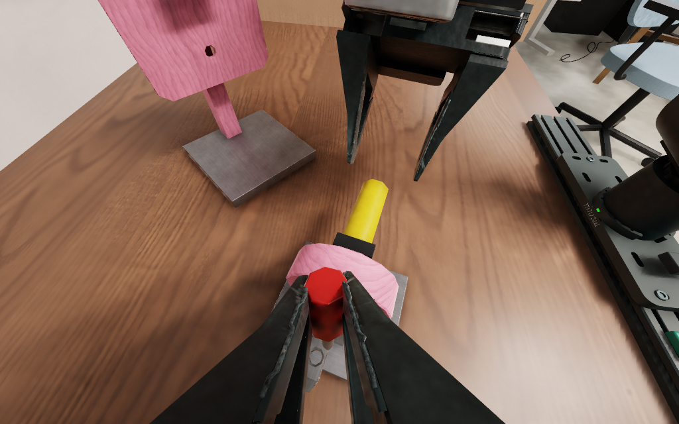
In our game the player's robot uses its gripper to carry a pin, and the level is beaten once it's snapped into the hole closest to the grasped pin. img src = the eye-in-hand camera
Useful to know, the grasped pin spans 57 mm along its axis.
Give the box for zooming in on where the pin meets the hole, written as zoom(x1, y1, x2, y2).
zoom(280, 300, 380, 400)
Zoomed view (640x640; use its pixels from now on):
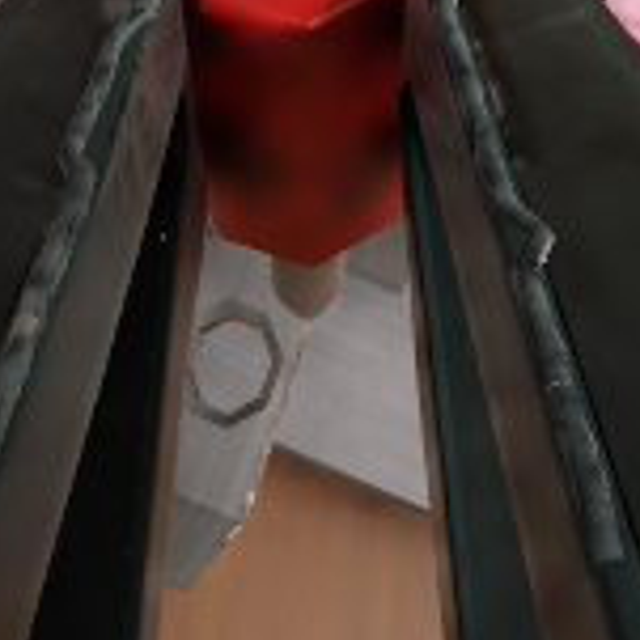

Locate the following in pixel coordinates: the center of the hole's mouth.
[227, 361]

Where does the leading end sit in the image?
[308, 304]

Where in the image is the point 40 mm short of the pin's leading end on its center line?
[302, 50]

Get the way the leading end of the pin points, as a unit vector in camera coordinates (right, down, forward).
[-0.02, 0.76, 0.65]

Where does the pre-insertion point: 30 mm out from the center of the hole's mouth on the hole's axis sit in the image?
[204, 340]

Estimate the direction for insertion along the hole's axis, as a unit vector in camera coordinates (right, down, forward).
[-0.03, 0.56, 0.83]

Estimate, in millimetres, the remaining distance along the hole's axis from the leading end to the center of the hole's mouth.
Unclear when looking along the axis: about 8 to 24 mm. A look from the side would settle it.

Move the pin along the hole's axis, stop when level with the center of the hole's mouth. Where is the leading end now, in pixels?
[309, 318]

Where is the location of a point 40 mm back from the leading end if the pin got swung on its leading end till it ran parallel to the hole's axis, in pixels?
[302, 248]

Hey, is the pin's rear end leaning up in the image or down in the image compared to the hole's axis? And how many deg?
up, 16 degrees

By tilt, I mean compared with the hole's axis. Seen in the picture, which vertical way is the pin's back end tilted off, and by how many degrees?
Up, 16°

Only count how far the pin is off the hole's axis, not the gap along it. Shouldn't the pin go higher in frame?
No

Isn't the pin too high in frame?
Yes
